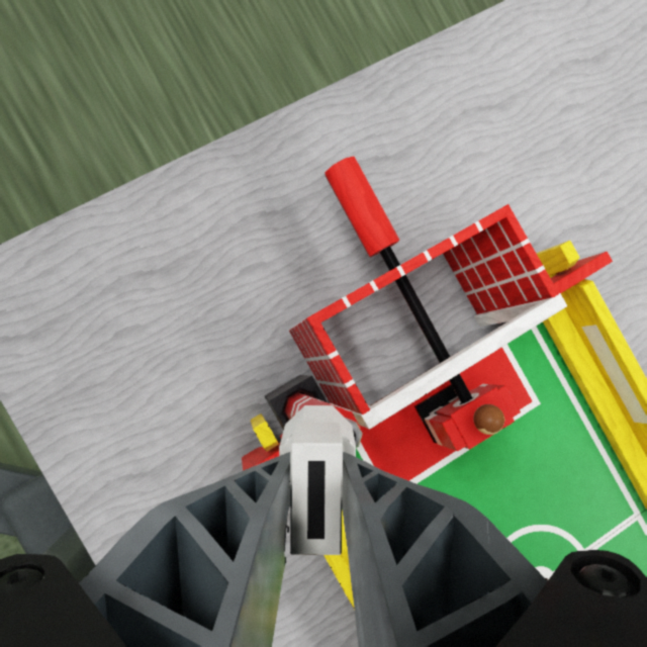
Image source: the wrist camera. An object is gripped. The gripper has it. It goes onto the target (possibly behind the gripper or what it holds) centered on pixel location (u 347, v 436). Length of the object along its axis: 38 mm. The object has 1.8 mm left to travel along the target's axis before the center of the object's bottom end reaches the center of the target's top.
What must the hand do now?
Swing the object's back end 9.1 degrees to the right and 9.2 degrees toward the top of the picture, pivoting on its leading end. Move the object 7.5 mm to the right. Then push it straight on.
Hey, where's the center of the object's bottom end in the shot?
(318,437)
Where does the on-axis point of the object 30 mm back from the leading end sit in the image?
(316,483)
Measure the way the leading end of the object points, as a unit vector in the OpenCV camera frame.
[0.00, -0.08, 1.00]
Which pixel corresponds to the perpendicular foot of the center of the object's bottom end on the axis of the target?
(349,437)
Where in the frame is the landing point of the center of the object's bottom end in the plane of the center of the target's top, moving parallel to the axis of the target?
(317,437)
